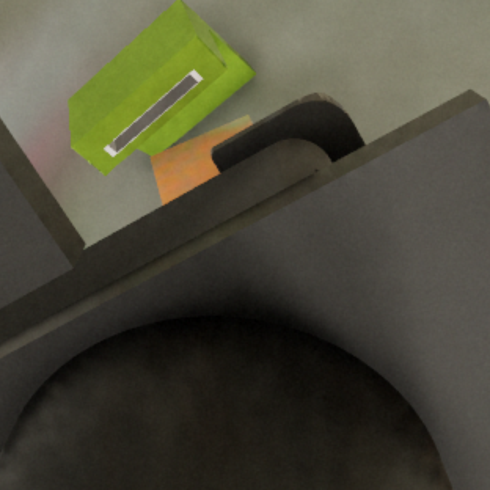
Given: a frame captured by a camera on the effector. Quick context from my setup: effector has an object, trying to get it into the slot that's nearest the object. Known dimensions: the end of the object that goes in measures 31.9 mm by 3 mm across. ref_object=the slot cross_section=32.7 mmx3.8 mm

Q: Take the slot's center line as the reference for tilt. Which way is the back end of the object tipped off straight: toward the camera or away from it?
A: The back end is tipped away from the camera.
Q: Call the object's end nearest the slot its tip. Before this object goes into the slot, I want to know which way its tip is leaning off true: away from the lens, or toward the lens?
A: Toward the lens
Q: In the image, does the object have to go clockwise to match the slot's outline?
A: No.
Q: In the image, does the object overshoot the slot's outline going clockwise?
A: Yes.
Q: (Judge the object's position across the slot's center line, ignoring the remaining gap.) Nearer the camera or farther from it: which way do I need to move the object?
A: Nearer the camera.
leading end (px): [200, 138]
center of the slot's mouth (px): [152, 114]
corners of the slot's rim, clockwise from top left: [108, 145], [189, 73], [198, 82], [116, 153]
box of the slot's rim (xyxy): [108, 73, 198, 153]
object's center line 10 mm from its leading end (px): [207, 160]
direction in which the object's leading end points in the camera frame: [-0.19, -0.66, 0.73]
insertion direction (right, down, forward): [-0.15, -0.53, 0.84]
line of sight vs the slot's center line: 28°
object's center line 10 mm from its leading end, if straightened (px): [206, 155]
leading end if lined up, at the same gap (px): [153, 119]
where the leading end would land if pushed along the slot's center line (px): [198, 133]
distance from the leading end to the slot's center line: 15.7 mm
